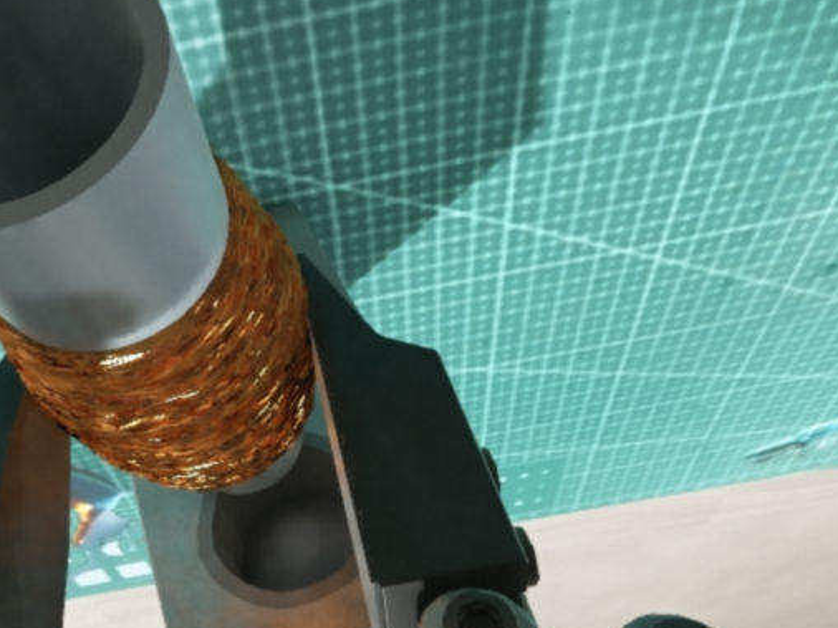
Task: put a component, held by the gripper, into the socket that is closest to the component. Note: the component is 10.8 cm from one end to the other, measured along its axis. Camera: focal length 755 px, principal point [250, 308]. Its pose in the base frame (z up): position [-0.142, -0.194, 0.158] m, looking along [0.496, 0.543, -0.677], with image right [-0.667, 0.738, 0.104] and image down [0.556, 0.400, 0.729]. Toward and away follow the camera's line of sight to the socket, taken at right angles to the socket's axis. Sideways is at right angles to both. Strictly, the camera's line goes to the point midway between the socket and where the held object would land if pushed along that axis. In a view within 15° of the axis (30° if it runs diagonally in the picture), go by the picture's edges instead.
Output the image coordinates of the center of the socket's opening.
[286, 514]
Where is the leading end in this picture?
[241, 431]
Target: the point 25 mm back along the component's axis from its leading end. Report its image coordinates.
[218, 397]
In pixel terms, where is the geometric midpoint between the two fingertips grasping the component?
[181, 290]
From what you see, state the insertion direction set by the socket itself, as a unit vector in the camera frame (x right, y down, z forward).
[0.23, 0.64, 0.73]
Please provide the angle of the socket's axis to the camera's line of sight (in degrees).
28.1°
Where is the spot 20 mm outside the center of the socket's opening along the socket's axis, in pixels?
[262, 461]
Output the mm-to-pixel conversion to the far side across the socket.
4.8
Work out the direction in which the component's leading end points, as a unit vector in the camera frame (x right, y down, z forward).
[0.14, 0.38, 0.91]
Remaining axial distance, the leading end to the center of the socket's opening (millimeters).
6.0 mm
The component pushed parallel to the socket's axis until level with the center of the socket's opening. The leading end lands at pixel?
[248, 446]
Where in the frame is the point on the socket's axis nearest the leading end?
[279, 499]
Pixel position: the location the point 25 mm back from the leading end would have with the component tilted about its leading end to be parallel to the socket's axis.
[206, 356]
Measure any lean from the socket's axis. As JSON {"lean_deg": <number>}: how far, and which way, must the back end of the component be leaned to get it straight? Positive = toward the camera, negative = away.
{"lean_deg": -19.2}
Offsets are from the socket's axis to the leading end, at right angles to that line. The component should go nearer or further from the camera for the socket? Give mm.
Nearer, 17.4 mm.
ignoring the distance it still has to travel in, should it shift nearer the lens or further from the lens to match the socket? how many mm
nearer the lens, 17.4 mm
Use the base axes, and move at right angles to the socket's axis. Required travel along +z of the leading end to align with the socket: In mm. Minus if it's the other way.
16.5
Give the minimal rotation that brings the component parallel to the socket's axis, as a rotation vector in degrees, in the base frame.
[16, -11, 3]
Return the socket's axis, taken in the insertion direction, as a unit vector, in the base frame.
[0.56, 0.83, 0.00]
